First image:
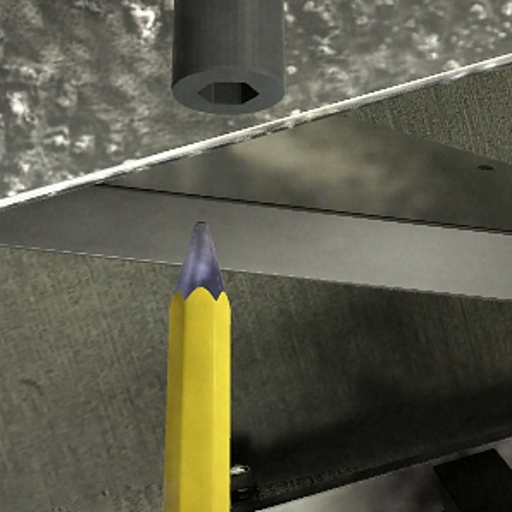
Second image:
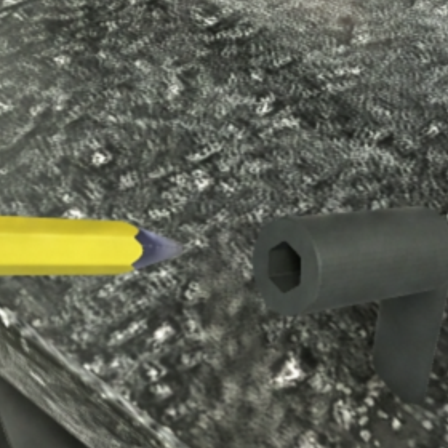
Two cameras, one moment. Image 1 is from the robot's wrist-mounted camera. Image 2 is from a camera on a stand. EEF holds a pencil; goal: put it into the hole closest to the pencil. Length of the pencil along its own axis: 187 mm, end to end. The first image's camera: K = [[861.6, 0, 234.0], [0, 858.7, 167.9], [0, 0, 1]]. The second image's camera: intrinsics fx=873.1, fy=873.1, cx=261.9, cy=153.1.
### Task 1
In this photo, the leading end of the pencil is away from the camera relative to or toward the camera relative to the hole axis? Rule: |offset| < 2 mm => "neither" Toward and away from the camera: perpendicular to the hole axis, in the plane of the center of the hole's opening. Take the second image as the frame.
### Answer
neither
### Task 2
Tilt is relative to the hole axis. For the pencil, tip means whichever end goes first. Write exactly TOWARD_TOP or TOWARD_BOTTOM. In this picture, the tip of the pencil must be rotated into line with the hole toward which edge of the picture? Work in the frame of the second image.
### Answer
TOWARD_TOP
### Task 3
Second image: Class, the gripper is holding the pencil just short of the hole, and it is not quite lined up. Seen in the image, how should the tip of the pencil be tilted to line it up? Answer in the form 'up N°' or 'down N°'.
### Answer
up 5°
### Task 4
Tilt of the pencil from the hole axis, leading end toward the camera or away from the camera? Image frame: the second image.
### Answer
Away
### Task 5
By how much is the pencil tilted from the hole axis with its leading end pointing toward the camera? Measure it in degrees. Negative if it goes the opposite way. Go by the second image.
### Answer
-5
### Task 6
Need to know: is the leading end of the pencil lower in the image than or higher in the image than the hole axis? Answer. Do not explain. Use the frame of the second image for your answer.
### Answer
Higher
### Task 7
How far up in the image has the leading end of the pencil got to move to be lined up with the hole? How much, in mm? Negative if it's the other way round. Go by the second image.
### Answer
-5
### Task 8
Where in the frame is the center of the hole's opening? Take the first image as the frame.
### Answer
[228, 93]
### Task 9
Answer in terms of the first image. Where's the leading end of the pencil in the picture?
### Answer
[201, 223]
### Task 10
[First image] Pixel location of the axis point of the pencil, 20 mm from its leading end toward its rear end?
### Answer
[198, 374]
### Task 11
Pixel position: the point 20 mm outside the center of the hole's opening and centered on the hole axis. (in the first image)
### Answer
[227, 227]
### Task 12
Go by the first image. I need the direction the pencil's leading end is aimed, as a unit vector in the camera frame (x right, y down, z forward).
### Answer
[0.00, -0.90, 0.44]
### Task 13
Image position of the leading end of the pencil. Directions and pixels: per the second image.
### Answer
[181, 248]
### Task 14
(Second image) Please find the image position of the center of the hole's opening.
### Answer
[284, 267]
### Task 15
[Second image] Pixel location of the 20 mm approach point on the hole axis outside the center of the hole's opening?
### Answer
[188, 280]
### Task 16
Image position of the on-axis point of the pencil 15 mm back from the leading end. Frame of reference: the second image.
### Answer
[99, 247]
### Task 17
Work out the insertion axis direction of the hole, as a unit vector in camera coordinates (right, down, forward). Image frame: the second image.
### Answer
[0.75, -0.01, 0.67]
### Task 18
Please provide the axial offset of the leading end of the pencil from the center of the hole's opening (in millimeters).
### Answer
20 mm
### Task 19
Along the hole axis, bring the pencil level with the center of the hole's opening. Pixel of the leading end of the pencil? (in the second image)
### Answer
[278, 238]
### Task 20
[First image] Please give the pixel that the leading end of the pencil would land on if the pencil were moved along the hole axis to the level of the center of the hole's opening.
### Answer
[203, 83]
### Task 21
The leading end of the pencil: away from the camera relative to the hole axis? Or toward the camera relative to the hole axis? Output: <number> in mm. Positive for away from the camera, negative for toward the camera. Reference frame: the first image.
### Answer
-3
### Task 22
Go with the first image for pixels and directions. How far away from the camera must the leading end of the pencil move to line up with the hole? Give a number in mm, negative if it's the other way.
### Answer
3
